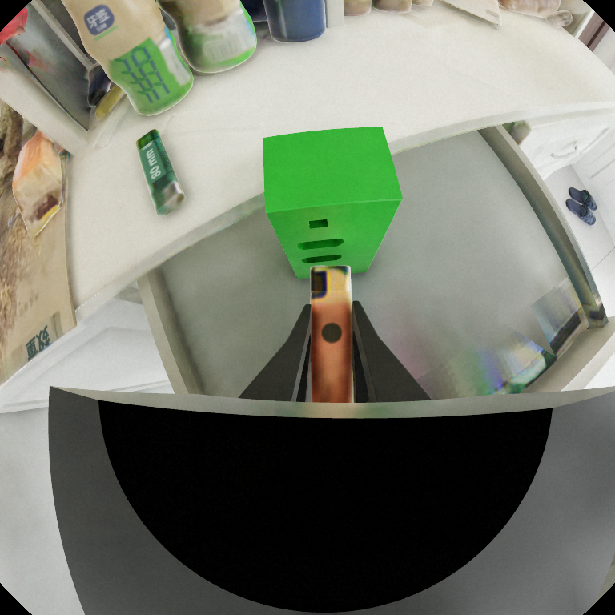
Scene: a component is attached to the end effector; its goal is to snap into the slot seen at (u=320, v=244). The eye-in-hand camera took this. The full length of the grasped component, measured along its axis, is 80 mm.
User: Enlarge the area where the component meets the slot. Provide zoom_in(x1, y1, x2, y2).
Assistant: zoom_in(200, 160, 460, 420)
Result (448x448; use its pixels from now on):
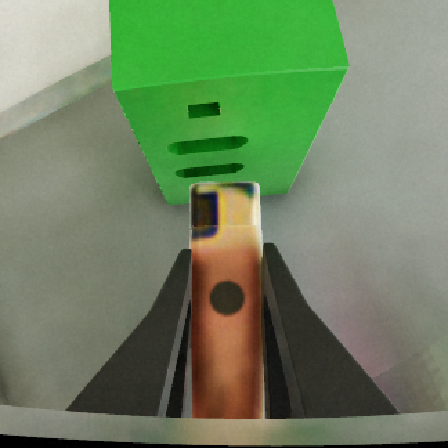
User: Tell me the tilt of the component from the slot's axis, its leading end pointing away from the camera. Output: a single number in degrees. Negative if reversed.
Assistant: -1
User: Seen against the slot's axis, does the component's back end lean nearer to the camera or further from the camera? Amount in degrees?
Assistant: further, 1°
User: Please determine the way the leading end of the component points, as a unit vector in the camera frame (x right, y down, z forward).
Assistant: [-0.01, -0.99, 0.11]
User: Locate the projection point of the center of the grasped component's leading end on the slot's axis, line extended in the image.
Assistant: [210, 174]
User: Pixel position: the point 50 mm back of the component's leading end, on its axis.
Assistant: [227, 341]
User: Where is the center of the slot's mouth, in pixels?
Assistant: [207, 145]
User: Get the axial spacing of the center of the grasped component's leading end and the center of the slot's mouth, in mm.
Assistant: 9 mm
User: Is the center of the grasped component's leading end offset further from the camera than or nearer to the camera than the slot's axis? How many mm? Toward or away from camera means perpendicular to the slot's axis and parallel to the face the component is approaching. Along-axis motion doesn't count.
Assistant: further, 12 mm
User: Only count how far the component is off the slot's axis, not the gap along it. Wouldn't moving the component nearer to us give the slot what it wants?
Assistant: Yes
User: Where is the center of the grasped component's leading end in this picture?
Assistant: [224, 184]
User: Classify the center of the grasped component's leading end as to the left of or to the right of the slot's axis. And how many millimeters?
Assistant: right, 4 mm
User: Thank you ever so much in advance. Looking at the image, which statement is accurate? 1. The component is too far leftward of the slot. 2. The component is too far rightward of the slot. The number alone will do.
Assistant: 2
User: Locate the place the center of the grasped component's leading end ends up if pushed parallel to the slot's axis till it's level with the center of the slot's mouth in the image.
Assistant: [221, 157]
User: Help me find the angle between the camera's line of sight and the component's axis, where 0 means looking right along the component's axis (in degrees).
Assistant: 76°
